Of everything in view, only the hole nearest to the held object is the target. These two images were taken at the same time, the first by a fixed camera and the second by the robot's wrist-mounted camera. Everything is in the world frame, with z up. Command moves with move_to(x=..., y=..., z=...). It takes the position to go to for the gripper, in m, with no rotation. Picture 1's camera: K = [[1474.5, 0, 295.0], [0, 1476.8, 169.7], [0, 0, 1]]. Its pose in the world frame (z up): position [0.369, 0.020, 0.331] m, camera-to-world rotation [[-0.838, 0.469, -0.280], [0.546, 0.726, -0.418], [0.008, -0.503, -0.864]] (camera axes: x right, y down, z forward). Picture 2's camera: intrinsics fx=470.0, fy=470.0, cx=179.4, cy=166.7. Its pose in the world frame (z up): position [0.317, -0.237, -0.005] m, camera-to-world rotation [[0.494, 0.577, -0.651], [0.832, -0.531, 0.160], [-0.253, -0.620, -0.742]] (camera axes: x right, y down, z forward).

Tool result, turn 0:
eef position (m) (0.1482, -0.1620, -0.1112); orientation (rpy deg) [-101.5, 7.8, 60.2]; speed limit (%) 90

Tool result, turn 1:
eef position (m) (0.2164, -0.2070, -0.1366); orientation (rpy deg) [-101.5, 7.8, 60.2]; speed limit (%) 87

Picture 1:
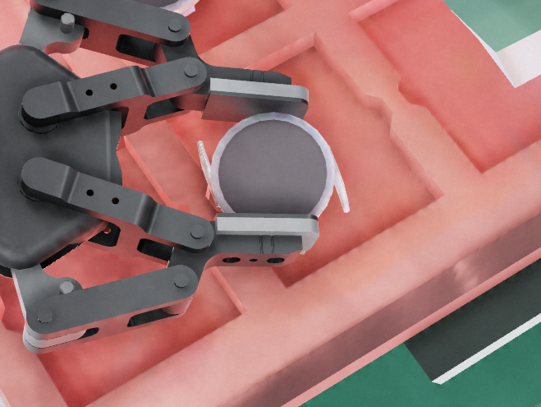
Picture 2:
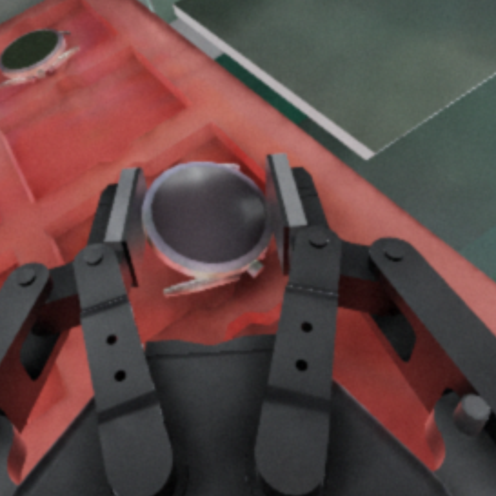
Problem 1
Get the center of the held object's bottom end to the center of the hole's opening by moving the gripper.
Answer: move_to(x=0.1979, y=-0.2161, z=-0.1484)
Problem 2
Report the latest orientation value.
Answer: [-101.5, 7.8, 60.2]
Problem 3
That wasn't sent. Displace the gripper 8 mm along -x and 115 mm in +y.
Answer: move_to(x=0.2084, y=-0.0920, z=-0.1366)
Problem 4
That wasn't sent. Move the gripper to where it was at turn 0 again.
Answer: move_to(x=0.1482, y=-0.1620, z=-0.1112)
